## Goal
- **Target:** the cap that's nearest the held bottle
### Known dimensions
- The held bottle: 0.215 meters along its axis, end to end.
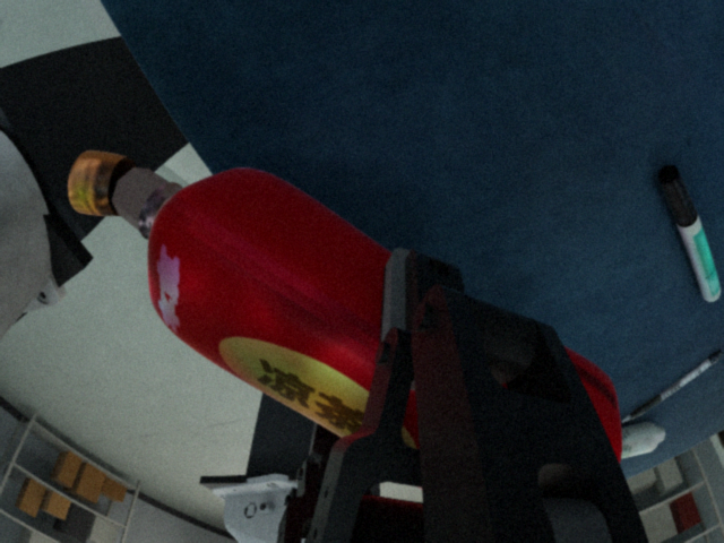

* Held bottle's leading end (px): (133, 191)
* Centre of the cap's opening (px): (123, 186)
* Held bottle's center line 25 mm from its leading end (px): (166, 215)
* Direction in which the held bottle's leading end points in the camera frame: [-0.85, -0.51, 0.13]
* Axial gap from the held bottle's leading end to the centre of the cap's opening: 0.63 cm
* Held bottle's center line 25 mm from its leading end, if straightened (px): (180, 198)
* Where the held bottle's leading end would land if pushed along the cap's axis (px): (122, 189)

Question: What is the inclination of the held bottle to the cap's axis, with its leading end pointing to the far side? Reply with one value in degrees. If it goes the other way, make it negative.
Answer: 17

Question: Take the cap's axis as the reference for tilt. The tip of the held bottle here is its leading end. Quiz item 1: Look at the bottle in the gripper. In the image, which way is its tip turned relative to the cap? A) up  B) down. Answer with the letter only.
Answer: A

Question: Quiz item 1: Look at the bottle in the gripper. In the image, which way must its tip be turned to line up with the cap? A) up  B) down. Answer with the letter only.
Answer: B
